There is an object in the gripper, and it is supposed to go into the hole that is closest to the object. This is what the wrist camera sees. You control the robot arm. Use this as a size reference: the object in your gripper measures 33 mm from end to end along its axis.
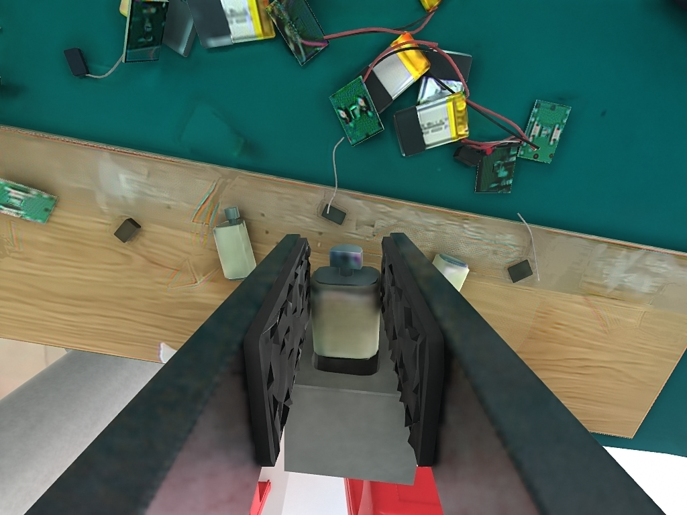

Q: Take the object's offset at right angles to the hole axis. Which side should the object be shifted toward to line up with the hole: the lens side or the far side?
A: the lens side
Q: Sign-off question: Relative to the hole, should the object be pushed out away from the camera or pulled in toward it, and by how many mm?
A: In toward the camera, 2.0 mm
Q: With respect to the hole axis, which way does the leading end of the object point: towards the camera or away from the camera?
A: away
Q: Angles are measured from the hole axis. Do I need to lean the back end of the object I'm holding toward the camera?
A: No.
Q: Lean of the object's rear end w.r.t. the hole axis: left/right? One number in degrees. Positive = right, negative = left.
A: -3.5
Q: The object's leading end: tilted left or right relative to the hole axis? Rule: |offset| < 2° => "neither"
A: right
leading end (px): [346, 348]
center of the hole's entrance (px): [346, 359]
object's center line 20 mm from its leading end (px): [346, 293]
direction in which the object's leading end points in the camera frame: [0.01, 0.92, 0.40]
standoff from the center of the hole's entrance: 2.5 mm
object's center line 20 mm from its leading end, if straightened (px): [350, 290]
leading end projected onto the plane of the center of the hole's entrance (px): [345, 355]
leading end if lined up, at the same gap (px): [347, 352]
